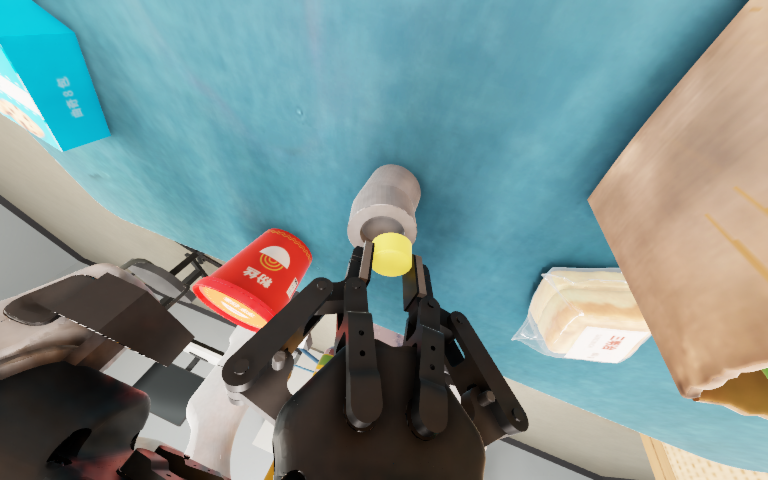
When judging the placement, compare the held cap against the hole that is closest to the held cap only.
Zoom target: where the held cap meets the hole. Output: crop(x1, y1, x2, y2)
crop(350, 180, 460, 290)
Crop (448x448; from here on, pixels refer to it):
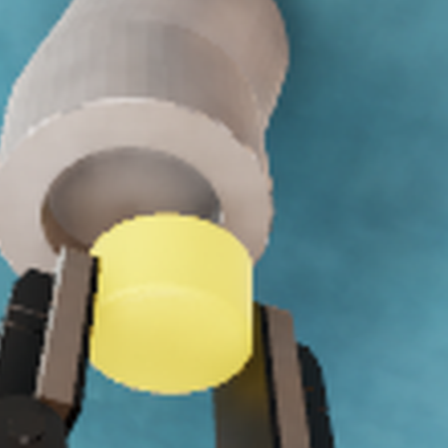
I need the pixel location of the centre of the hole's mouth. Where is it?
(131,221)
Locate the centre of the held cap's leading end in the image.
(169,272)
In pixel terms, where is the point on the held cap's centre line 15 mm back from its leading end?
(166,336)
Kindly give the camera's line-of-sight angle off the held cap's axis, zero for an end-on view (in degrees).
48.2 degrees
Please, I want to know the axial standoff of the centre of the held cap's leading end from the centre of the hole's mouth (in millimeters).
17.5 mm
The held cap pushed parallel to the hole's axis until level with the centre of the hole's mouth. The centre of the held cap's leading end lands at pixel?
(168,213)
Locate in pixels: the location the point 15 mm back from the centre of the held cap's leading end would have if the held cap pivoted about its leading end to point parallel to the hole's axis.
(171,331)
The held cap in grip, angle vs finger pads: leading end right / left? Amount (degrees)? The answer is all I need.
left, 1.1 degrees
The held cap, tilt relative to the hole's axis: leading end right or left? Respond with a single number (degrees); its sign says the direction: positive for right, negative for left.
3.4
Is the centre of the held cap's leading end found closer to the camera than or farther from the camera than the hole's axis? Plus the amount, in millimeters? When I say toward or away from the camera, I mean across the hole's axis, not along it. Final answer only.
closer, 1.9 mm
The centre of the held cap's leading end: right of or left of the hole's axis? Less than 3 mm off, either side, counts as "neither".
right
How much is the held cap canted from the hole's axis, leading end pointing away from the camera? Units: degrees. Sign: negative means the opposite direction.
-5.3
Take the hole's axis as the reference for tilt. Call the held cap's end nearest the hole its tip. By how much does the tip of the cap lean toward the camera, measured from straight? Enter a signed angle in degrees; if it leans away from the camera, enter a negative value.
5.3°
